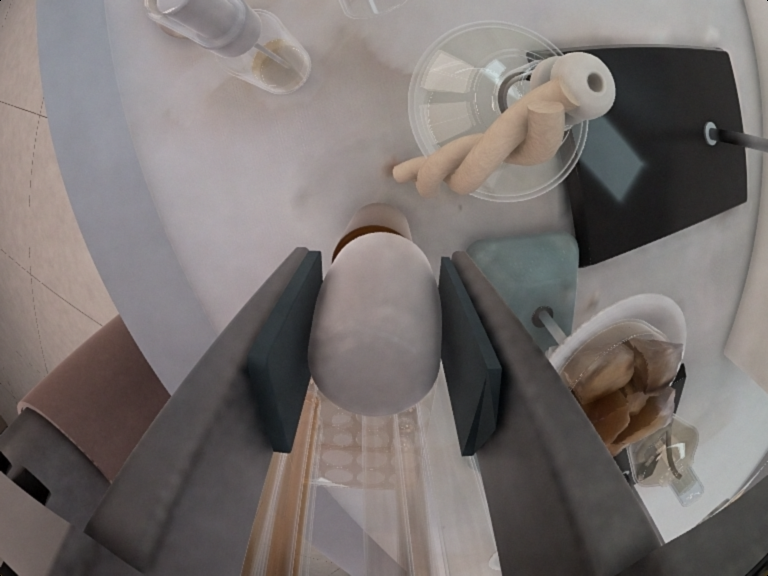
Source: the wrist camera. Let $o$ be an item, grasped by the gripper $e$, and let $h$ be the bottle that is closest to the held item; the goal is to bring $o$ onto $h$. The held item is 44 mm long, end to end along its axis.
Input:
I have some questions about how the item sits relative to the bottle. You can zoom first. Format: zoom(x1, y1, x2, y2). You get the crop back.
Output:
zoom(180, 130, 480, 430)
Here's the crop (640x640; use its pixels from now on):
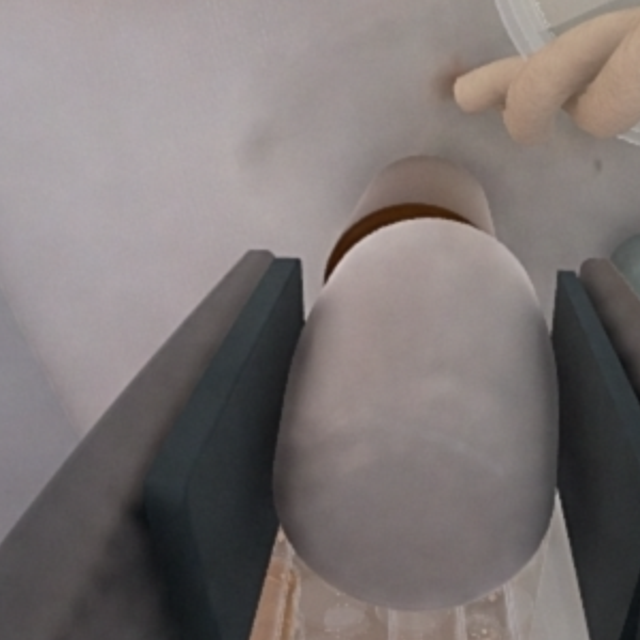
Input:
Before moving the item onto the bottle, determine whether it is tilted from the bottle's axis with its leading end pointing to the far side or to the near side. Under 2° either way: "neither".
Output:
neither
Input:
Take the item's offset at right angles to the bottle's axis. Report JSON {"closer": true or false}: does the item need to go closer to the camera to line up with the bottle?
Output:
{"closer": false}
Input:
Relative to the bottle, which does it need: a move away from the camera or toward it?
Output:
away
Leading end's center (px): [429, 324]
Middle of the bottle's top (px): [415, 299]
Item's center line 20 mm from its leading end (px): [423, 393]
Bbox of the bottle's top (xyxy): [328, 212, 502, 378]
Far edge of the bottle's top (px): [411, 378]
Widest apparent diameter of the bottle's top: 176 px
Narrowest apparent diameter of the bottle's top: 165 px
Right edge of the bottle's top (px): [503, 303]
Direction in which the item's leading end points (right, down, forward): [0.03, -0.39, 0.92]
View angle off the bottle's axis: 20°
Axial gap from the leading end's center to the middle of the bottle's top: 23.6 mm
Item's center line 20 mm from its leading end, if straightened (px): [428, 394]
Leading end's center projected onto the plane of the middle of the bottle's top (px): [431, 270]
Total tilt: 2°
